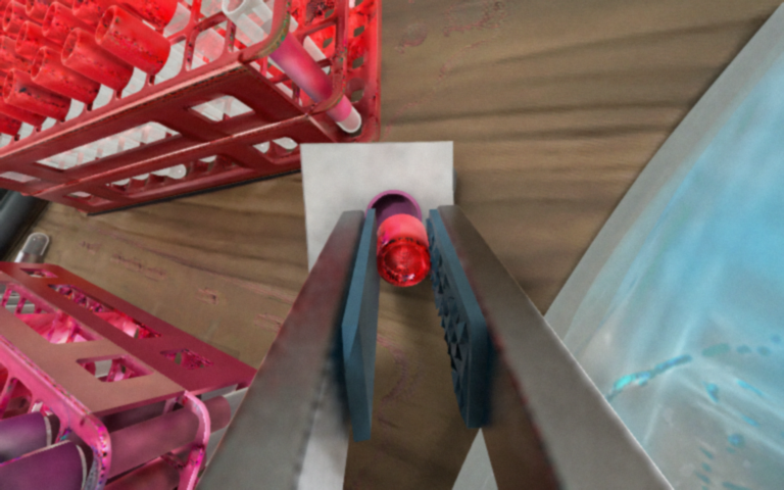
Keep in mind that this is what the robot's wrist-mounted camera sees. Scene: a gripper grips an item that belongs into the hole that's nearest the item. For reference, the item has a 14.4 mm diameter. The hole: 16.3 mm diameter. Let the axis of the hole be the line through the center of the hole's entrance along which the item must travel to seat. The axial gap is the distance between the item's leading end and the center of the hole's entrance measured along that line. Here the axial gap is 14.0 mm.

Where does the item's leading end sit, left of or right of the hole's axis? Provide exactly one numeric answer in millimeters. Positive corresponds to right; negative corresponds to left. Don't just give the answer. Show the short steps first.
Leading end at (401, 237), hole at (393, 218)
Gap along the axis ≈ 14.0 mm
Pushed straight in, it lands at (394, 231)
Its miss has a component of 1.3 px right
Scale that way ≈ 3.02 px/mm
Offset = 1.3 / 3.02 = 0.4 mm
So: 0.4
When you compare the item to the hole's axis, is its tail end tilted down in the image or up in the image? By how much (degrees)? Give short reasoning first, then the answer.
Leading end at (401, 237)
10 mm back along its center line: (402, 252)
If it were straight, that would be at (407, 242)
The difference has a component of 10.6 px down in the image
At about 3.75 px/mm, that's 10.6 / 3.75 = 2.8 mm
Its tail end leans asin(2.8 / 10) = 16° that way, so its leading end points up in the image
So: 16 degrees down
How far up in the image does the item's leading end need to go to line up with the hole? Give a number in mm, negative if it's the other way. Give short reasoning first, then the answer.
Leading end at (401, 237), hole at (393, 218)
Gap along the axis ≈ 14.0 mm
Pushed straight in, it lands at (394, 231)
Its miss has a component of 12.4 px down in the image
Scale that way ≈ 3.03 px/mm
Offset = 12.4 / 3.03 = 4.1 mm
So: 4.1
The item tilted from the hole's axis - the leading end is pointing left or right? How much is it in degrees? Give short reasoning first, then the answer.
Leading end at (401, 237)
10 mm back along its center line: (402, 252)
If it were straight, that would be at (407, 242)
The difference has a component of 4.5 px left
At about 3.76 px/mm, that's 4.5 / 3.76 = 1.2 mm
Its tail end leans asin(1.2 / 10) = 7° that way, so its leading end points right
So: 7 degrees right
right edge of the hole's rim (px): (418, 218)
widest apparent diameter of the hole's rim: 50 px
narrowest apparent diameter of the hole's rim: 49 px
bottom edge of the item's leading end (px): (401, 259)
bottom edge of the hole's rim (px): (393, 243)
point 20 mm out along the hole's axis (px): (403, 225)
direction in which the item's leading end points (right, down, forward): [-0.01, -0.43, 0.90]
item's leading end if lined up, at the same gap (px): (400, 223)
